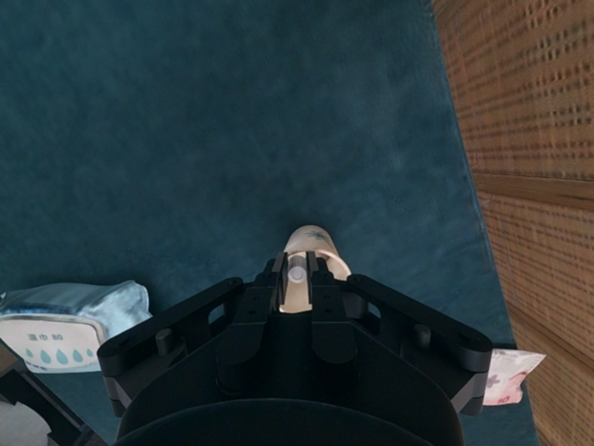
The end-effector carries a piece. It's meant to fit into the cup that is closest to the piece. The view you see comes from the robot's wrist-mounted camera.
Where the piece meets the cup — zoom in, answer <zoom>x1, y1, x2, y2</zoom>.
<zoom>170, 150, 400, 380</zoom>
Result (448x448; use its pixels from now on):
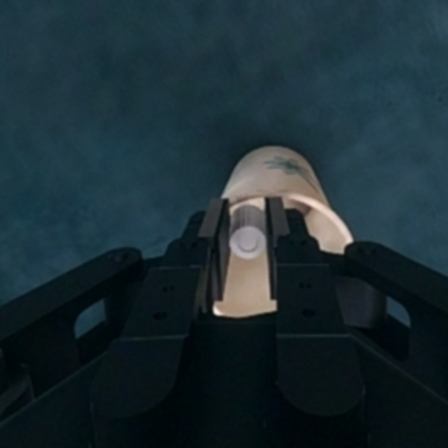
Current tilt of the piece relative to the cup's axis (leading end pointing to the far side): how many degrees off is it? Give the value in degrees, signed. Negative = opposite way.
0
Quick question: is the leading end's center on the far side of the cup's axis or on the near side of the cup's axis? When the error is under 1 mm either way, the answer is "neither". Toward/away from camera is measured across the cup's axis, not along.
near side
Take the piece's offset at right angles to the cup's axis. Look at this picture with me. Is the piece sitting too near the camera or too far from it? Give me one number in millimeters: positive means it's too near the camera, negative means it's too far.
+24.5 mm
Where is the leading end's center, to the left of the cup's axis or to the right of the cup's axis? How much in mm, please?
left, 10.6 mm
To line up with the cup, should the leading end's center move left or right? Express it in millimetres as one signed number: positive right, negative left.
10.6
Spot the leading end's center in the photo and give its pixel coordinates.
[248, 220]
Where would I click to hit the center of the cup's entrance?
[272, 268]
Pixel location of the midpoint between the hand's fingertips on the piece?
[247, 228]
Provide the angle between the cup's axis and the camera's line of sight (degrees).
34 degrees
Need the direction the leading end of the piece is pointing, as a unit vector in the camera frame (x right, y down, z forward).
[0.01, -0.29, 0.96]
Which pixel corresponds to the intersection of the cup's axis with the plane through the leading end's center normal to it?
[272, 272]
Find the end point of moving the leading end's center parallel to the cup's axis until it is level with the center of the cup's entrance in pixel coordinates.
[248, 216]
